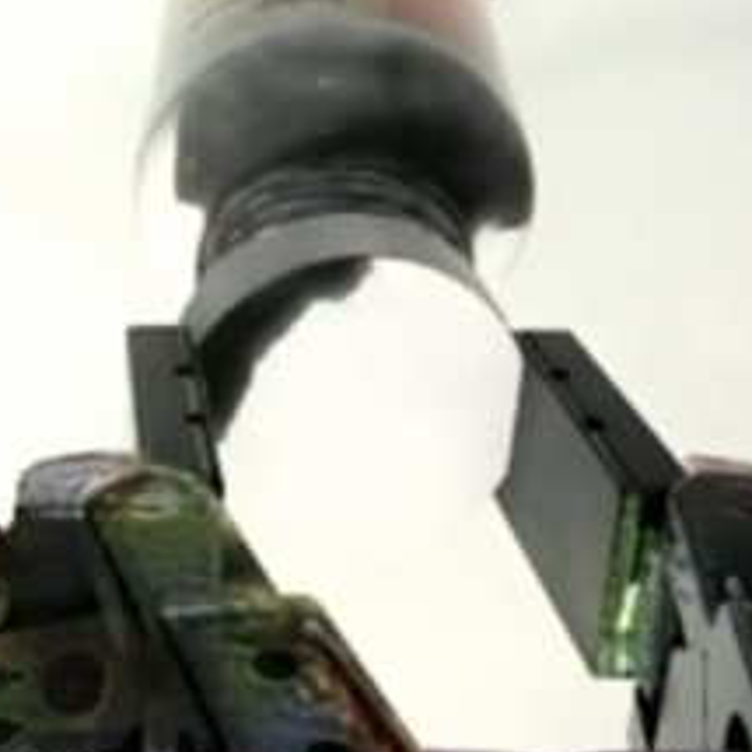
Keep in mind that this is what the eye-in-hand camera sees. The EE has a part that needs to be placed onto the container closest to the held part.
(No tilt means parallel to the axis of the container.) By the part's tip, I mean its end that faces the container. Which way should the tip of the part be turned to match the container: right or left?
Right
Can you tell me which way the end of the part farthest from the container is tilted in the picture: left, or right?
Right
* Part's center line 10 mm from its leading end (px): (350, 411)
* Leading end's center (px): (334, 370)
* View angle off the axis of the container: 38.9 degrees
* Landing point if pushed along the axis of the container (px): (331, 296)
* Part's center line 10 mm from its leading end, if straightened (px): (337, 427)
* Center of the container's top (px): (334, 326)
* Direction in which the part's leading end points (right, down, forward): [-0.01, -0.39, 0.92]
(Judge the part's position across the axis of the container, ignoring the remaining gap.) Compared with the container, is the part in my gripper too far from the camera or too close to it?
It's too close to the camera.
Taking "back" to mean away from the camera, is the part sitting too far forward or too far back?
too far forward
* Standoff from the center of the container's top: 14 mm
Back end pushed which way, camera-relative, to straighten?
Away from the camera.
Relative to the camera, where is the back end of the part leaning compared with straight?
Toward the camera
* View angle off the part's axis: 29.7 degrees
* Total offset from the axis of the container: 5 mm
